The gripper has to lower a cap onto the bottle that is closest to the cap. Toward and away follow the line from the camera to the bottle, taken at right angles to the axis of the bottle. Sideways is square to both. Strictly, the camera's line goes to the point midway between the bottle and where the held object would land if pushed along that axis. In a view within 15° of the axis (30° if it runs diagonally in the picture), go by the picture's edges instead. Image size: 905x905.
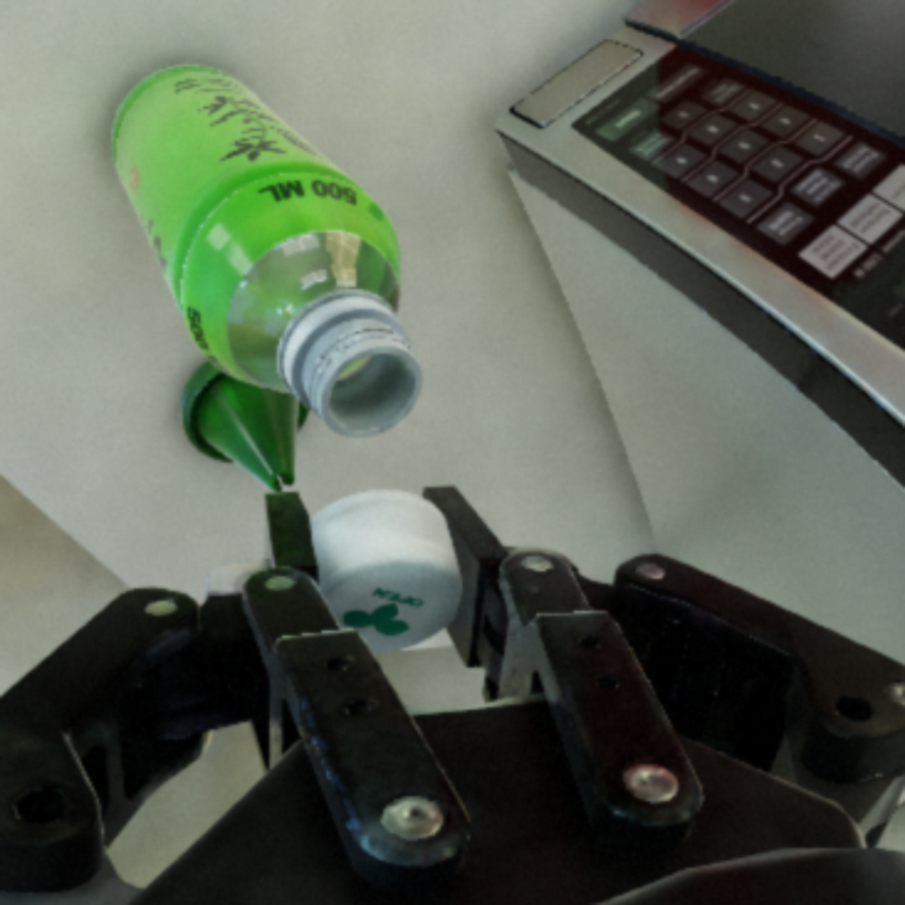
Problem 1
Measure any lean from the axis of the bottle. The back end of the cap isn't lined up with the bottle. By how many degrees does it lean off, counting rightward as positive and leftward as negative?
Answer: -12°
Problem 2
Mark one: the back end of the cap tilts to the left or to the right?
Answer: left
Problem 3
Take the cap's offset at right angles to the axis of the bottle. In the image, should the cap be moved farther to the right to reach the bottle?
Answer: Yes
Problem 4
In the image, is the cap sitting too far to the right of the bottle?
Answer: No
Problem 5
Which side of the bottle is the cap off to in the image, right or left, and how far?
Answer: Left, 16.1 mm
